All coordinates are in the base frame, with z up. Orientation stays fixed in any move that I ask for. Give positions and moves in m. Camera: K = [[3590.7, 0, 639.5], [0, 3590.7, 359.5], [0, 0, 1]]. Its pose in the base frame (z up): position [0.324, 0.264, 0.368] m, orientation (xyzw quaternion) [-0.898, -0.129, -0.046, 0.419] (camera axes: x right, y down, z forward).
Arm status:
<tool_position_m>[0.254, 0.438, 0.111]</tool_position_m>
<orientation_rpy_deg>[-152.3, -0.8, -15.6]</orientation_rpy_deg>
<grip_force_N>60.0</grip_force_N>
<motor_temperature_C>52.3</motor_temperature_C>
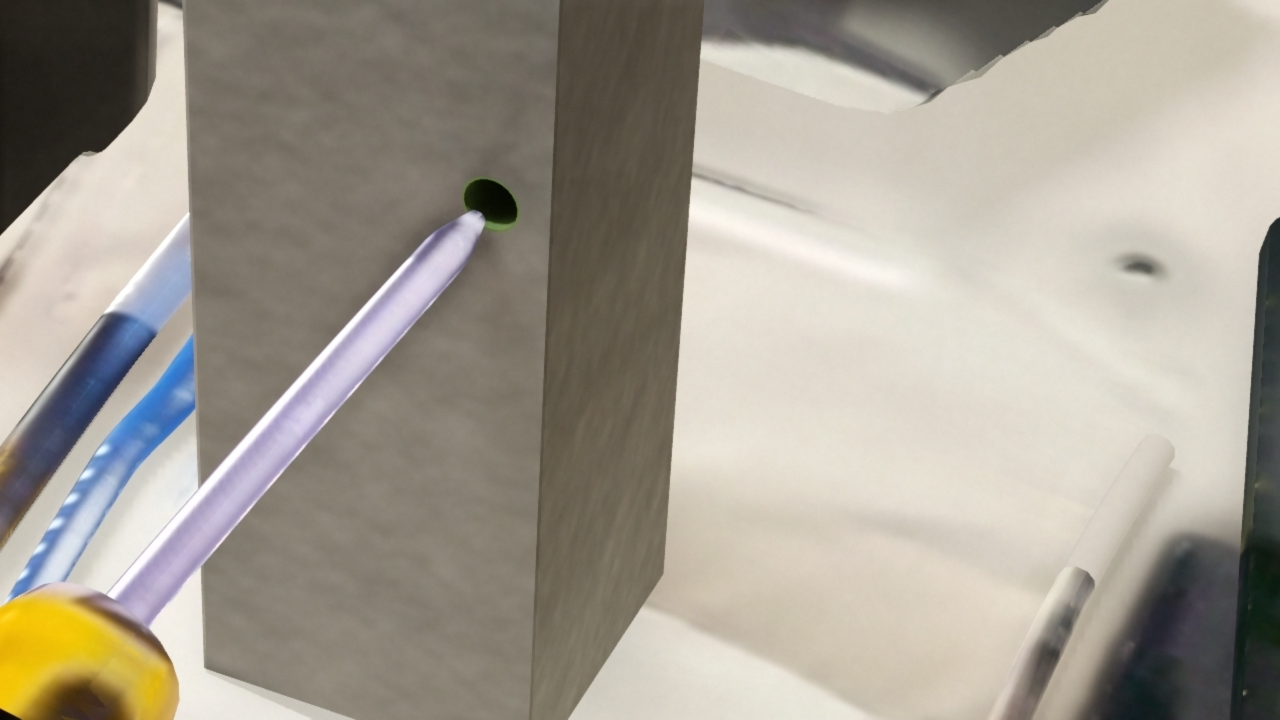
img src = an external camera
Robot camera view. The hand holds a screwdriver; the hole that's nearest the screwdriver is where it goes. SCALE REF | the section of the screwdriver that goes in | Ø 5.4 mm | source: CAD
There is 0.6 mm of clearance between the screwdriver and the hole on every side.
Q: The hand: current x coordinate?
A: 0.254
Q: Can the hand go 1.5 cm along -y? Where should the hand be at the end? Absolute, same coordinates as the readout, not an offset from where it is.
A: [0.254, 0.423, 0.111]
